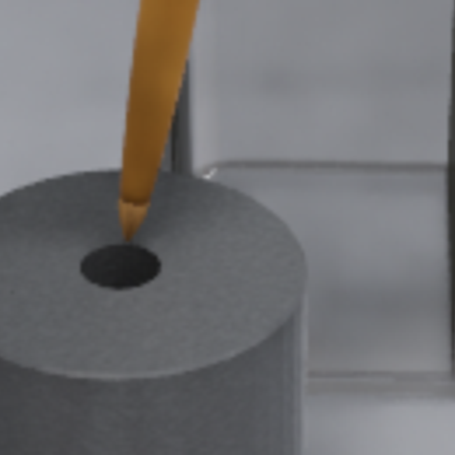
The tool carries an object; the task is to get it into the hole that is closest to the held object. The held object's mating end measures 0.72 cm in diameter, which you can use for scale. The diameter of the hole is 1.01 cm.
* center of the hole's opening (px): [120, 266]
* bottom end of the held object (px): [126, 242]
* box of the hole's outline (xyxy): [80, 244, 160, 289]
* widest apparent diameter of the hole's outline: 81 px
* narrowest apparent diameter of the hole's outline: 45 px
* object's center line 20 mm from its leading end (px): [152, 101]
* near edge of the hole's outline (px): [121, 289]
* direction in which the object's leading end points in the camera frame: [-0.18, 0.86, 0.48]
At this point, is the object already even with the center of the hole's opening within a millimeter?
yes
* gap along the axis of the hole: 0.3 mm
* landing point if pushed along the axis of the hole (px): [126, 244]
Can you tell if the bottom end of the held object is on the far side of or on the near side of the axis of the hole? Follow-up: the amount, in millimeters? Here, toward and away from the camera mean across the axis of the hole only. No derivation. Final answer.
far side, 5.0 mm
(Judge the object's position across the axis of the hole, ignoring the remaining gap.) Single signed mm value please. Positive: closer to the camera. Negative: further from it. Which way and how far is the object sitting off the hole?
-5.0
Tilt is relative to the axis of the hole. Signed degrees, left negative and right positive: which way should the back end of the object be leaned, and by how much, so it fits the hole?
-10°
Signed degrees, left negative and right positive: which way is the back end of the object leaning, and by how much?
+10°
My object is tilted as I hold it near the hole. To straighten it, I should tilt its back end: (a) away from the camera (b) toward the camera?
b
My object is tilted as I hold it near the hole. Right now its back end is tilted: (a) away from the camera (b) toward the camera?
a
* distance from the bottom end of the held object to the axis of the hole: 5.0 mm
